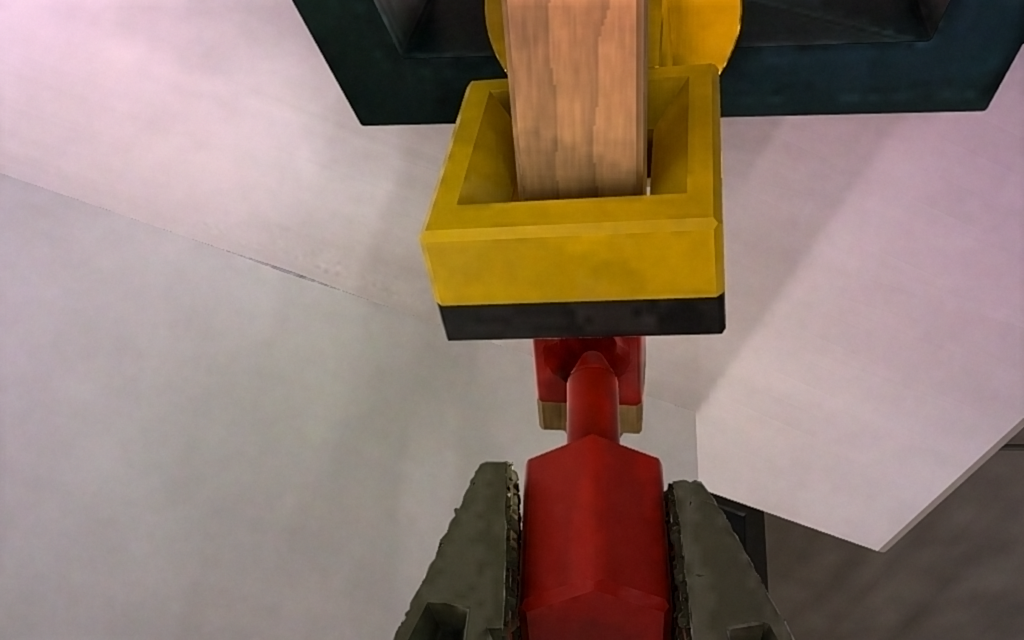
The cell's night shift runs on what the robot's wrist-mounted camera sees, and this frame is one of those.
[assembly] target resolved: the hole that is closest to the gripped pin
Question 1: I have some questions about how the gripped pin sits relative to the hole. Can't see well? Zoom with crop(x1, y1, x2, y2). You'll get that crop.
crop(450, 240, 770, 560)
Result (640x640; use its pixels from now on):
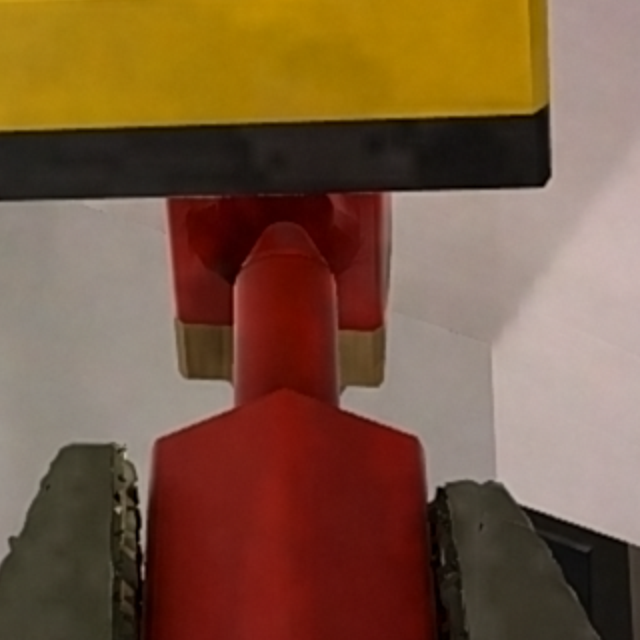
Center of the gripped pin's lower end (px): (284, 234)
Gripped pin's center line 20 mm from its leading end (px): (287, 453)
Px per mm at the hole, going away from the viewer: 9.9
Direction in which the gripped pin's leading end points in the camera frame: [0.05, -0.68, 0.73]
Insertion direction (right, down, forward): [0.13, -0.66, 0.74]
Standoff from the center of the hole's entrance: 2 mm
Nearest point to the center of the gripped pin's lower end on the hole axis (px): (270, 252)
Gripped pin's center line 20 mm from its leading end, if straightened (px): (260, 449)
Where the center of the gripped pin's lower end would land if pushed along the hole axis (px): (286, 213)
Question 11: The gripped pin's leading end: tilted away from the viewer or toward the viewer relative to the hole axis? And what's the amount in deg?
0.4° toward
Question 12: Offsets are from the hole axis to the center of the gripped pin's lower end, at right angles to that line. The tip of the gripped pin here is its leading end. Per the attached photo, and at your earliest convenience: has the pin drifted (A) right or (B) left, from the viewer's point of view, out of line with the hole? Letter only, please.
A
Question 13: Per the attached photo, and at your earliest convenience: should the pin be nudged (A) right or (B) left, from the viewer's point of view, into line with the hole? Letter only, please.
B
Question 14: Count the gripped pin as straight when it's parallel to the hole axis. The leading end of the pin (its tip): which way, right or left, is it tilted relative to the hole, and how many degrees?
Left, 4.9°
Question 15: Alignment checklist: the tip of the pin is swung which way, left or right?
left
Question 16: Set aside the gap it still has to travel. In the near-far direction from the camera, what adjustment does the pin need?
Move it farther from the camera.
